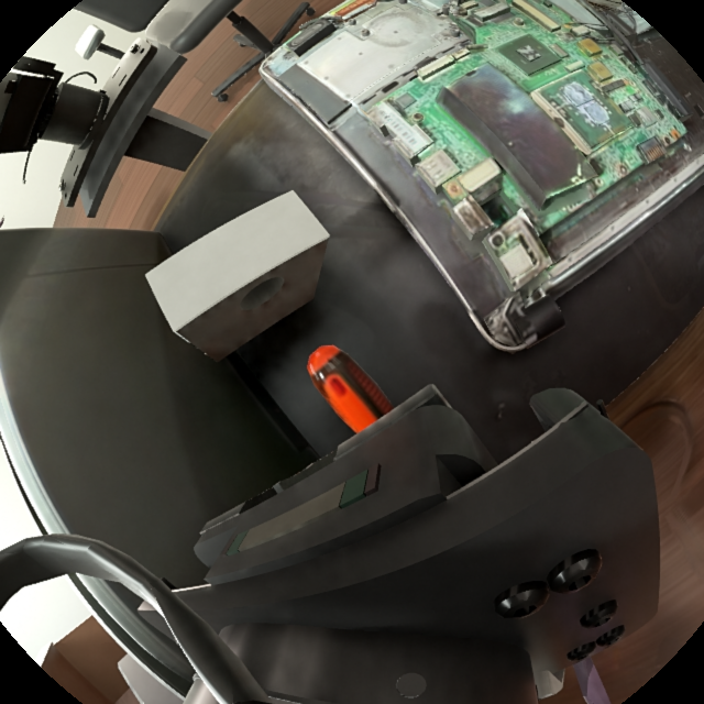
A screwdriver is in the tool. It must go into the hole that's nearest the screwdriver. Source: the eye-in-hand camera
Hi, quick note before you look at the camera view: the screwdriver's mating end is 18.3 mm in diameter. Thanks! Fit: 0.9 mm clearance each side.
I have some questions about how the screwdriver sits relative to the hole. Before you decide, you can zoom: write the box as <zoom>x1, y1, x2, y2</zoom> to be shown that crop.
<zoom>140, 200, 400, 460</zoom>
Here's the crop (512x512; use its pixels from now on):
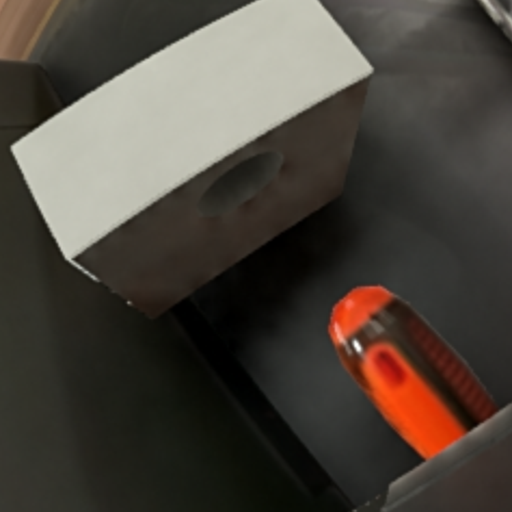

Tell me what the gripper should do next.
Tilt the screwdriver's rear end 5° left and 6° closer to the camera, pivoting on its leading end. Move the screwdriver 4.2 mm left and 4.0 mm closer to the camera. Then slide it straight in.
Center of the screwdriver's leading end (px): (344, 297)
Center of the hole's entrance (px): (240, 185)
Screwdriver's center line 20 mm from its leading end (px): (411, 374)
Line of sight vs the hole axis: 70°
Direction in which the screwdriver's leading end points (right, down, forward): [-0.65, -0.76, -0.09]
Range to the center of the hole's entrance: 11.9 cm
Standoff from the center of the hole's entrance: 29.5 mm
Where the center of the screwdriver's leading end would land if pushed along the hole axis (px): (261, 178)
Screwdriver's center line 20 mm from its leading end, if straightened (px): (405, 381)
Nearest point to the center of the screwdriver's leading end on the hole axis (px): (325, 308)
